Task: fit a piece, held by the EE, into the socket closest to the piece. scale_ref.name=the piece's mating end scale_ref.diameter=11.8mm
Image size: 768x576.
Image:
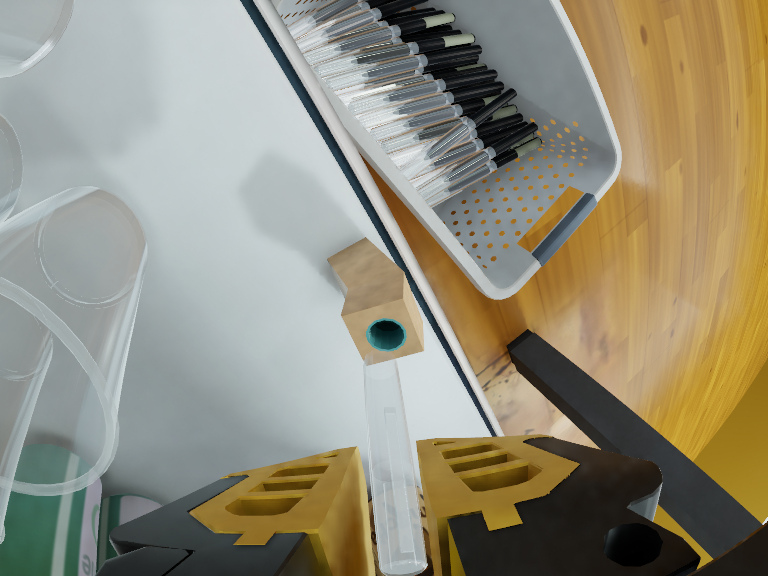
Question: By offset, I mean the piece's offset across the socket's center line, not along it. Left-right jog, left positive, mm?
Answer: -1.4 mm
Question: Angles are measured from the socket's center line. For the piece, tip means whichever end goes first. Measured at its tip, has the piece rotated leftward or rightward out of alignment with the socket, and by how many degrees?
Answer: Leftward, 7.7°
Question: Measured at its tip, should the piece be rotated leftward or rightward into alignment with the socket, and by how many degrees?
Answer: Rightward, 7.7°
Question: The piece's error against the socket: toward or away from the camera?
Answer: Away
